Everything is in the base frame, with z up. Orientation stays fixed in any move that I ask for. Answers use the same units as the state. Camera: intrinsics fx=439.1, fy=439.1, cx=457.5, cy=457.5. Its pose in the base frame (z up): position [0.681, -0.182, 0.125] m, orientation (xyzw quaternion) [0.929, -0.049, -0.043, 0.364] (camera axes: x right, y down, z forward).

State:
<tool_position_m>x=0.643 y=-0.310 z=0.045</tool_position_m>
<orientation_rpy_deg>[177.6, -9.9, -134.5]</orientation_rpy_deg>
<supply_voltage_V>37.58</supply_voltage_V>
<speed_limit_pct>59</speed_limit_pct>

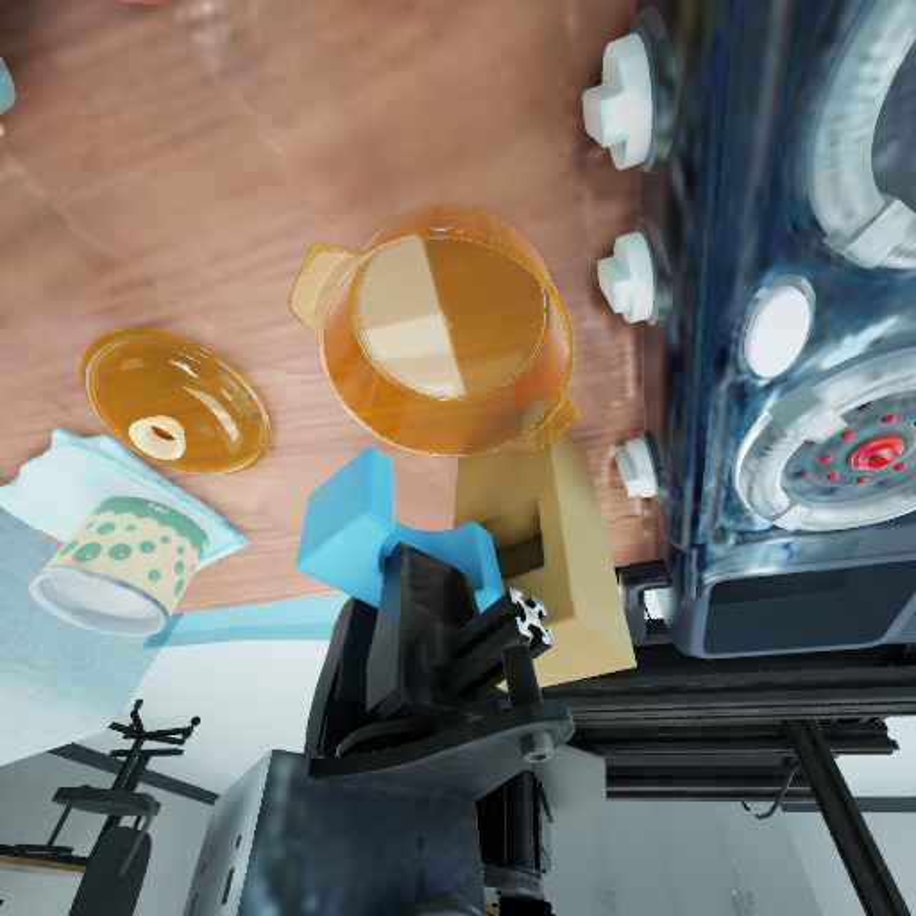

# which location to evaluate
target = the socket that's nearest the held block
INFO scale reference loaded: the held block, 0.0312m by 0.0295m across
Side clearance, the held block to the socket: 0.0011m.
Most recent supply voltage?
37.58 V
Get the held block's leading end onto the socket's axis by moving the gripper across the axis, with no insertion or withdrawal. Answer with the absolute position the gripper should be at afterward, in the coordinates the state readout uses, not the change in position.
x=0.656 y=-0.302 z=0.032
